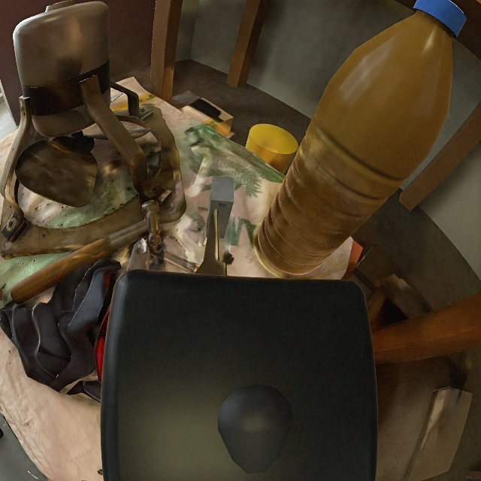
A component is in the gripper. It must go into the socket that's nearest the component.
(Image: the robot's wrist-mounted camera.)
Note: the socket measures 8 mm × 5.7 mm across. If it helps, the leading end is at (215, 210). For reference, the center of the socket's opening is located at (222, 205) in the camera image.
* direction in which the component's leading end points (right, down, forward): [0.00, -0.87, 0.49]
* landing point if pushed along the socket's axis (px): (215, 200)
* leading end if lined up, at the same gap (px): (222, 215)

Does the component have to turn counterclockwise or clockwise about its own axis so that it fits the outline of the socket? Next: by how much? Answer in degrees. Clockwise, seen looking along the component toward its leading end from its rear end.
Hard to tell from this view: probably between 45.0° clockwise and 6.0° counterclockwise. A closer look or another angle would help.

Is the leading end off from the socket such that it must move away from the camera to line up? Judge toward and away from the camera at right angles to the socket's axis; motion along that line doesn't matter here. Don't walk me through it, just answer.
yes

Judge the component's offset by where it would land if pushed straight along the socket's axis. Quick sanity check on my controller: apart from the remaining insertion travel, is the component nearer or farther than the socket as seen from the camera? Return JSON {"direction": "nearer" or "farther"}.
{"direction": "nearer"}

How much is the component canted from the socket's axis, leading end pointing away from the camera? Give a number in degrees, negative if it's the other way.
-0.8

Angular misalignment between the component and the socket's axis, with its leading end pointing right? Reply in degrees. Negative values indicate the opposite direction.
1.4

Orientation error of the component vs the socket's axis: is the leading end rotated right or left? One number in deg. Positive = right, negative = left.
1.4

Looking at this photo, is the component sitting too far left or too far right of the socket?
It's sitting too far left.
